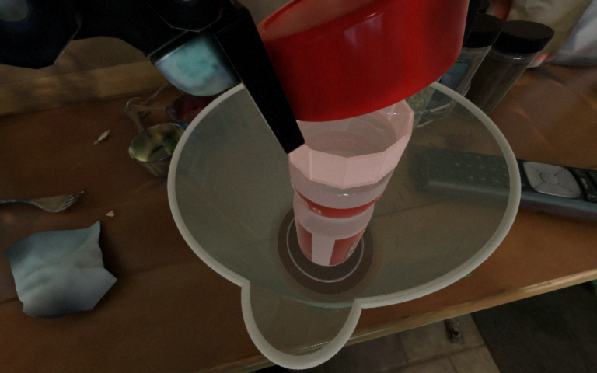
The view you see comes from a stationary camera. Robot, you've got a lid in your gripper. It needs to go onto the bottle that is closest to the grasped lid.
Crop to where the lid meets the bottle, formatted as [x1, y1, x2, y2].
[200, 0, 530, 330]
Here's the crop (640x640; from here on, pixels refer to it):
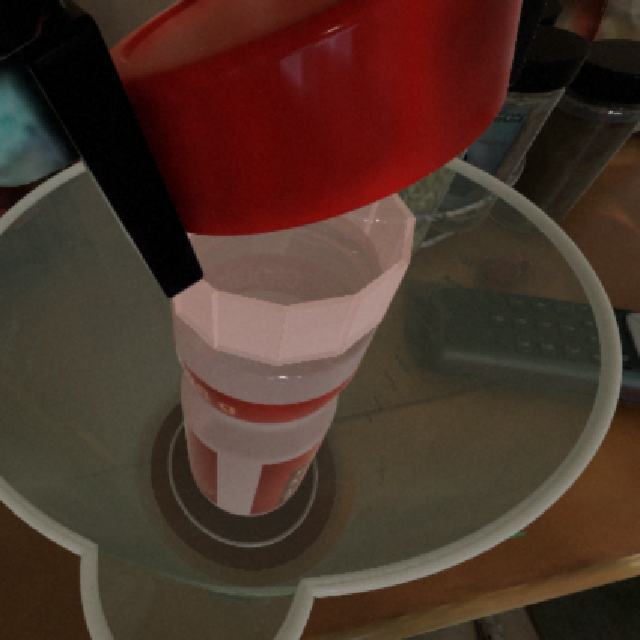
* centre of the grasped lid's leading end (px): [297, 132]
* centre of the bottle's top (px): [283, 216]
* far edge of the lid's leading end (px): [308, 69]
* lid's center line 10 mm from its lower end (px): [285, 62]
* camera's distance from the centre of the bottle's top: 8.6 cm
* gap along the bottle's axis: 15.8 mm
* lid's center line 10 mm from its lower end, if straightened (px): [307, 60]
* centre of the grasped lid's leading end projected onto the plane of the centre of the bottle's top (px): [285, 216]
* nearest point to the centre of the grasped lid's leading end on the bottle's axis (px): [294, 133]

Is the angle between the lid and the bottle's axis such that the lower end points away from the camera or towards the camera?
towards

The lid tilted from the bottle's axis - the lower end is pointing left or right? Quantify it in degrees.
18.3° right
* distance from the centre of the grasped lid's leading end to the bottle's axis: 0.5 mm
